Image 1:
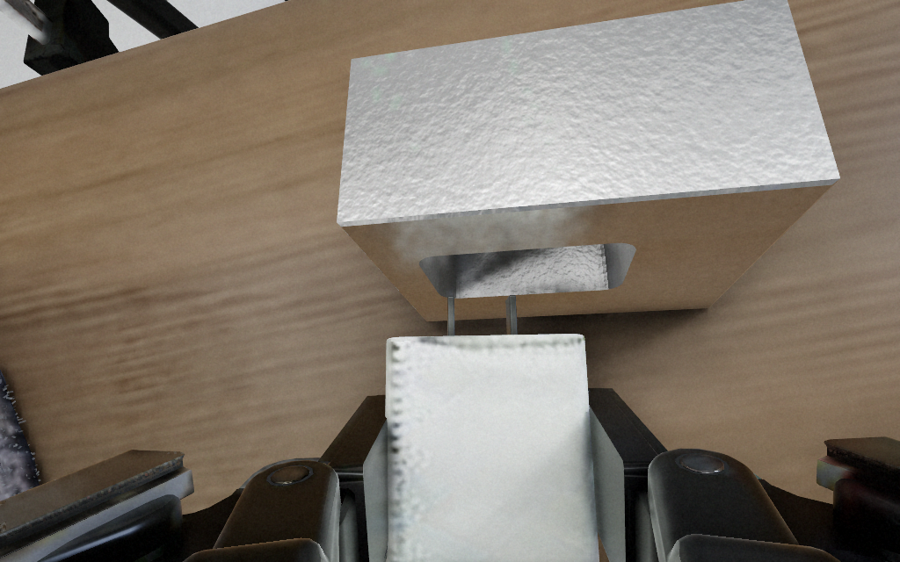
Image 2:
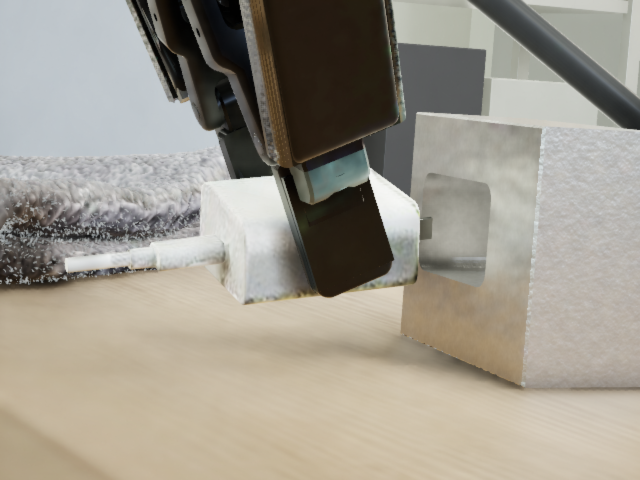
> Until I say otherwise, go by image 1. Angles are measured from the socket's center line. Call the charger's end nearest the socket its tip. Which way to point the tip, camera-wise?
Away from the camera.

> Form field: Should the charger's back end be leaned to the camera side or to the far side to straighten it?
The back end should be leaned 8° to the camera side.

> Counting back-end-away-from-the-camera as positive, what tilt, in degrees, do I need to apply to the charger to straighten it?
-8 degrees

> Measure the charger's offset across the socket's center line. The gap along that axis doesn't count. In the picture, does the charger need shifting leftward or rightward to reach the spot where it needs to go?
It needs shifting rightward.

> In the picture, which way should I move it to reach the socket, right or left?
right
